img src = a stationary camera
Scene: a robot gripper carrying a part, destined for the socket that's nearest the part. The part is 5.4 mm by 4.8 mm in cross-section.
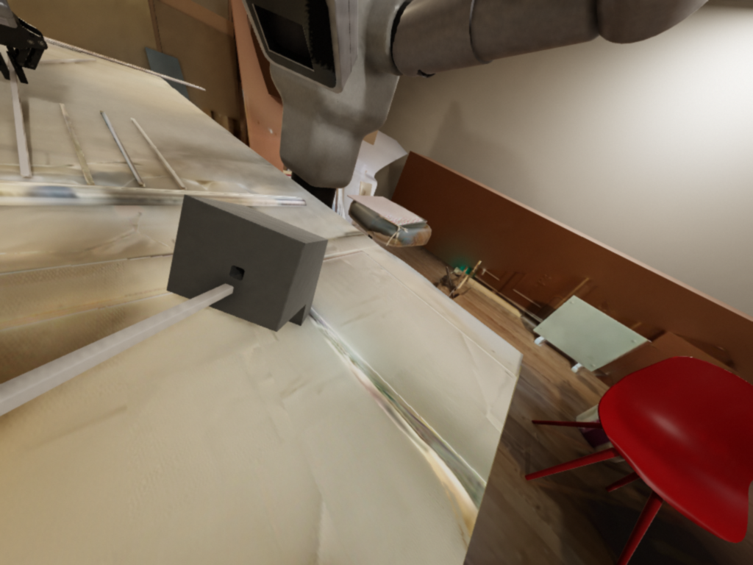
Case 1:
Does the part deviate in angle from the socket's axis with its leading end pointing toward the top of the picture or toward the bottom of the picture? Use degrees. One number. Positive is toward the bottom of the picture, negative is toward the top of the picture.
-4
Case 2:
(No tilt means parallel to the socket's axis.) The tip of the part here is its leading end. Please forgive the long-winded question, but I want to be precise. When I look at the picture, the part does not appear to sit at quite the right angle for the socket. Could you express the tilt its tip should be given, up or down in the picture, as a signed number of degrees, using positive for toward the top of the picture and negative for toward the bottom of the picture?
-4°
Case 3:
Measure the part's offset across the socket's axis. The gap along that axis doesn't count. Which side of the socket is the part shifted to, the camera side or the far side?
The far side, 6.5 mm.
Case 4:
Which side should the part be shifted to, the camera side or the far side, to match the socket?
The camera side, 6.5 mm.
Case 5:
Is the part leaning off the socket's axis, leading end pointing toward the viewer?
Yes
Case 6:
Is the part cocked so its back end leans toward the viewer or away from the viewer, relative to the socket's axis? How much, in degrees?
3° away
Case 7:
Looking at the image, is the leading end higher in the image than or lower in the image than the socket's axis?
Lower
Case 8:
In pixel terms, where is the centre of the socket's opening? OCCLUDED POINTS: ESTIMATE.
(236, 273)
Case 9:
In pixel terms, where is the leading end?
(228, 288)
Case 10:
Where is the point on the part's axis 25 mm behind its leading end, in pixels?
(190, 307)
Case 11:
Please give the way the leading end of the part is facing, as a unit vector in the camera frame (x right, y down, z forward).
[0.05, -0.31, 0.95]
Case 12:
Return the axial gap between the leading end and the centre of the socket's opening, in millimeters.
3.1
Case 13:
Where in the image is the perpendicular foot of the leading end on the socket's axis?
(233, 274)
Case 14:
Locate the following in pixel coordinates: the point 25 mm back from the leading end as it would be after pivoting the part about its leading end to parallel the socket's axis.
(190, 302)
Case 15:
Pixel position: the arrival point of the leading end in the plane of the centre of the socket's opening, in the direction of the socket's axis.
(231, 287)
